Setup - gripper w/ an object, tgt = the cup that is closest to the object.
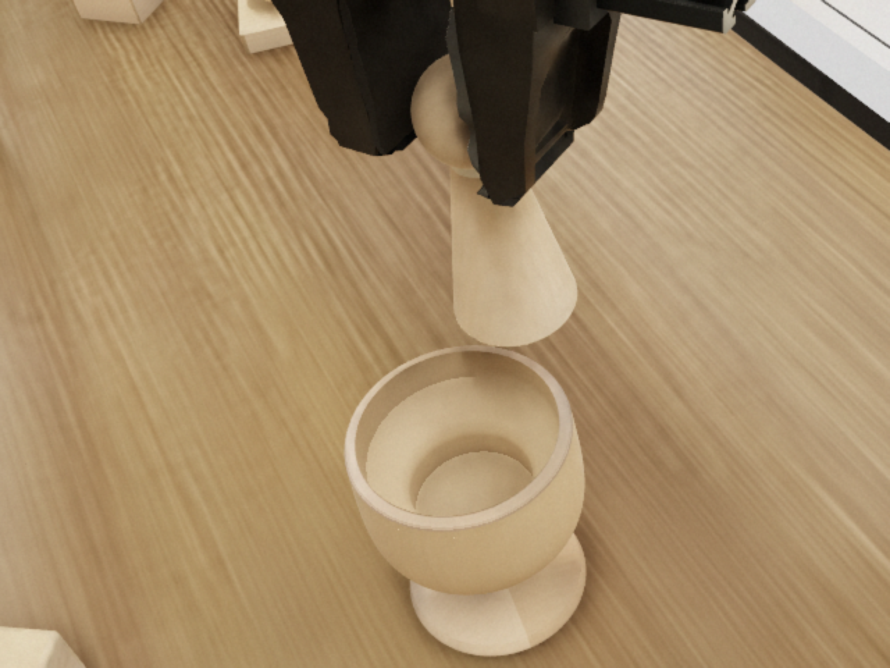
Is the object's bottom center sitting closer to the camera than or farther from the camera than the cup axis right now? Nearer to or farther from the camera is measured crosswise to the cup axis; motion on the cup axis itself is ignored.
farther
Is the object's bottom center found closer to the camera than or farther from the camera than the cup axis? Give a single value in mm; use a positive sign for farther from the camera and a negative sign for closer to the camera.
12.8
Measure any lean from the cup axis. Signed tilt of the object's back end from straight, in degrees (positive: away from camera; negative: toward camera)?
-2.3°
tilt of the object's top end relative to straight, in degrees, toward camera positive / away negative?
+2.3°
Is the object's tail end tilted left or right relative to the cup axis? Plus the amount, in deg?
left, 1.0 deg
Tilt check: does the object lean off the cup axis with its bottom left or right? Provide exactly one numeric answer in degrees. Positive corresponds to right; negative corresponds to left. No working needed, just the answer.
1.0
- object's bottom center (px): (515, 299)
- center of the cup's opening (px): (456, 430)
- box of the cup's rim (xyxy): [356, 353, 559, 517]
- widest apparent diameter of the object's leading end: 125 px
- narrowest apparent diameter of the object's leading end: 92 px
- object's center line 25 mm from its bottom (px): (494, 211)
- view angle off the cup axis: 39.6 deg
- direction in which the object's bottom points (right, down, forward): [0.20, 0.63, 0.75]
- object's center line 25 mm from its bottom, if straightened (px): (495, 206)
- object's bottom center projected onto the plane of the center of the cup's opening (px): (529, 363)
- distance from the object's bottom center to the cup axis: 22.2 mm
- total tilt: 2.5 deg
